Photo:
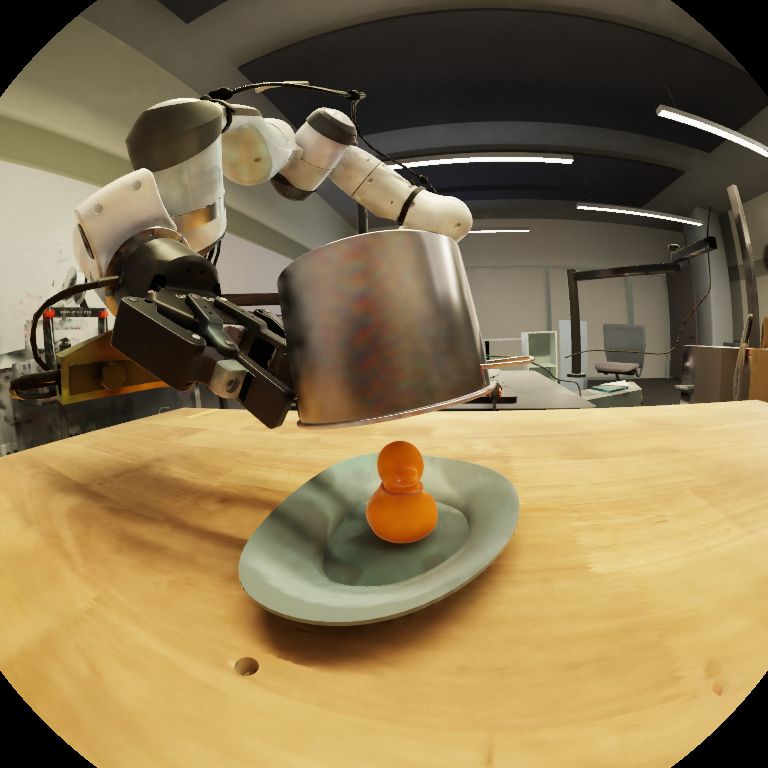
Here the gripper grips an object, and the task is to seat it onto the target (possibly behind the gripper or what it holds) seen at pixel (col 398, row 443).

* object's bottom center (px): [396, 404]
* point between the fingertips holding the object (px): [308, 406]
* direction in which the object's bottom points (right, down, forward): [0.20, 0.98, 0.04]
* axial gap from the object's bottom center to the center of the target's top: 19.9 mm
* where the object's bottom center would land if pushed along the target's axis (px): [397, 444]
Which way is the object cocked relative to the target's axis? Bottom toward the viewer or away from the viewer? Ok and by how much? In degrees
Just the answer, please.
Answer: 4 degrees toward
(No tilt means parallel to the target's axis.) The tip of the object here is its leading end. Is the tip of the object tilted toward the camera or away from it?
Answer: toward
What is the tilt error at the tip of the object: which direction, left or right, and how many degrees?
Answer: Right, 9°
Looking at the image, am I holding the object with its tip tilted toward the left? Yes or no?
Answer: No
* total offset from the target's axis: 0.5 mm
